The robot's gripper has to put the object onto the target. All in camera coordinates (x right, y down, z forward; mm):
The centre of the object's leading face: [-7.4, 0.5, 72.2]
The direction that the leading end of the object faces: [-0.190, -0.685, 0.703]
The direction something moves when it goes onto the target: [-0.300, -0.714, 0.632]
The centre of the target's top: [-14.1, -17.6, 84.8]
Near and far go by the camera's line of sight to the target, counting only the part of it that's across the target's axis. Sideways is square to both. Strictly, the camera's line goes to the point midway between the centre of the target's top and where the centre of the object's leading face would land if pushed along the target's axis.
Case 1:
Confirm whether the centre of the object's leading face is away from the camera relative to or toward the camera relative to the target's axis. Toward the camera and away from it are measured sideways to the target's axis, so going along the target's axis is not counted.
away
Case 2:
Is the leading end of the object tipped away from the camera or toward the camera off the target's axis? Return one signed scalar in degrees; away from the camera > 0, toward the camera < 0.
5.0
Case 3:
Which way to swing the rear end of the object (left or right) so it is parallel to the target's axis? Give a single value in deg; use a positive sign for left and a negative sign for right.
-5.9
